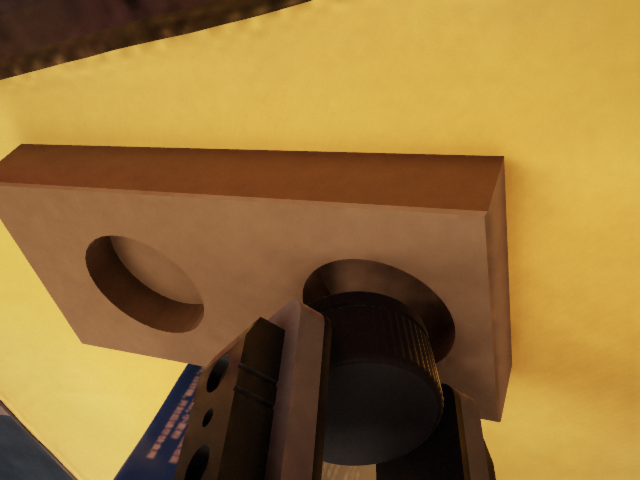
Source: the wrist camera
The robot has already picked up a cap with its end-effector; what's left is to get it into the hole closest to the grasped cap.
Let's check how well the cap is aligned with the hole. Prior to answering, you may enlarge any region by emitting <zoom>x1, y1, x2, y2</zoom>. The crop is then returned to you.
<zoom>210, 160, 530, 480</zoom>
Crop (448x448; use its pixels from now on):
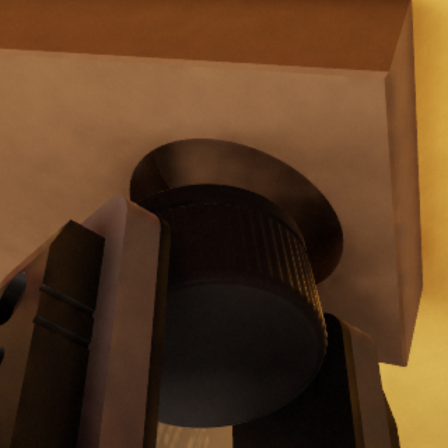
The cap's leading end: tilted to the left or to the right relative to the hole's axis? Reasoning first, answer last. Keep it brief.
Leading end at [199, 264]
10 mm back along its center line: [206, 317]
If it were straight, that would be at [175, 320]
The difference has a component of 27.0 px to the right
At about 7.54 px/mm, that's 27.0 / 7.54 = 3.6 mm
Its rear end leans asin(3.6 / 10) = 21° that way, so its leading end points to the left
So: left
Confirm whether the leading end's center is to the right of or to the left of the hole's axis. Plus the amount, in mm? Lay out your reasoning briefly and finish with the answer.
Leading end at [199, 264], hole at [232, 221]
Gap along the axis ≈ 7.5 mm
Pushed straight in, it lands at [216, 225]
Its miss has a component of 13.7 px to the left
Scale that way ≈ 6.87 px/mm
Offset = 13.7 / 6.87 = 2.0 mm
So: left, 2.0 mm
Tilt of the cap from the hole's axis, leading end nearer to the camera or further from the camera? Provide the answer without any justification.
further
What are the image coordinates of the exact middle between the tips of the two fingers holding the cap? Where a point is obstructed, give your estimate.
[204, 338]
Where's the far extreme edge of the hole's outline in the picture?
[207, 280]
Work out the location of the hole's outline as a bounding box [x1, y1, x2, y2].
[129, 138, 343, 294]
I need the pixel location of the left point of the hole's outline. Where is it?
[130, 178]
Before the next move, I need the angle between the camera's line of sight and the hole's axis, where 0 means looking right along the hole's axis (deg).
52 deg
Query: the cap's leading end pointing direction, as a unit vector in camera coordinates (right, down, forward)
[-0.05, -0.57, 0.82]
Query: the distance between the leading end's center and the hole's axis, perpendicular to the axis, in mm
3.1 mm
